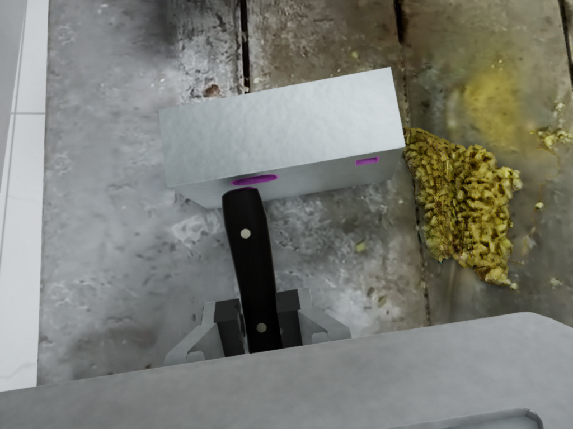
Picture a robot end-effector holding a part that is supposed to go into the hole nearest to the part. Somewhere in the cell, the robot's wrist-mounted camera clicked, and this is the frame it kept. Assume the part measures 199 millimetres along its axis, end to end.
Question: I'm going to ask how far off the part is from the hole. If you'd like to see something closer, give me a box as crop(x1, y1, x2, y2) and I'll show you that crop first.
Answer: crop(170, 110, 390, 330)
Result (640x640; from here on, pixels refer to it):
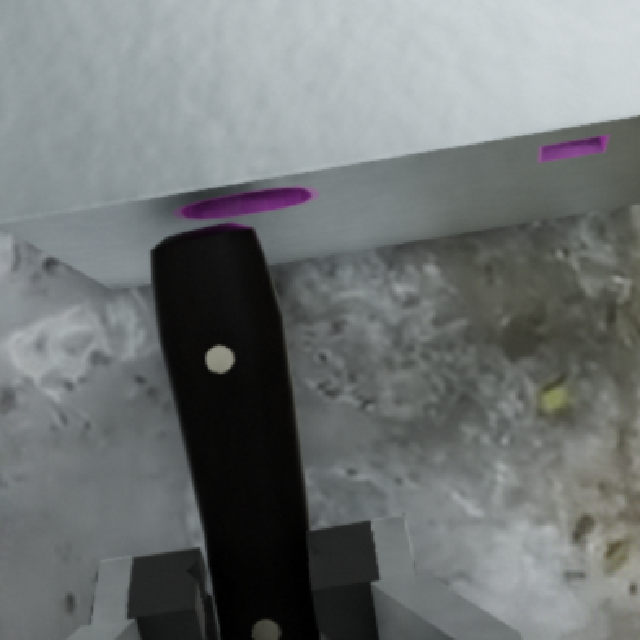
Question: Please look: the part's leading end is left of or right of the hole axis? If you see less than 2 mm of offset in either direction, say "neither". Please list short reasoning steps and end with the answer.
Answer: Leading end at (205, 226), hole at (246, 204)
Gap along the axis ≈ 2.5 mm
Pushed straight in, it lands at (203, 210)
Its miss has a component of 43.8 px left
Scale that way ≈ 6.8 px/mm
Offset = 43.8 / 6.8 = 6.4 mm
Answer: Left
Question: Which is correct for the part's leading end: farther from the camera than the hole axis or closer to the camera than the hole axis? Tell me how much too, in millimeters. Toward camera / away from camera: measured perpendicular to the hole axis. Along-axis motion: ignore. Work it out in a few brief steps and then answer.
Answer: Leading end at (205, 226), hole at (246, 204)
Gap along the axis ≈ 2.5 mm
Pushed straight in, it lands at (203, 210)
Its miss has a component of 0.5 px farther from the camera
Scale that way ≈ 1.6 px/mm
Offset = 0.5 / 1.6 = 0.3 mm
Answer: 0.3 mm farther
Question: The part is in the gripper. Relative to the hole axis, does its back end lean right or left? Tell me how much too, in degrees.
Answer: 1 deg right
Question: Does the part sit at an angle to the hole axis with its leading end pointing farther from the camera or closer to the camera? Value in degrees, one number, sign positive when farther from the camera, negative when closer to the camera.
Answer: -10
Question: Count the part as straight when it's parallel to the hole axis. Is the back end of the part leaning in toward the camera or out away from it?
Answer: away
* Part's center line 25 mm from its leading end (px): (230, 394)
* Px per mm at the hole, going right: 6.8
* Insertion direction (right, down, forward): [-0.14, -0.98, 0.16]
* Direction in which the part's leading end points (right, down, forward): [-0.15, -0.99, -0.02]
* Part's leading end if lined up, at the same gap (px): (248, 220)
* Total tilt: 10 deg
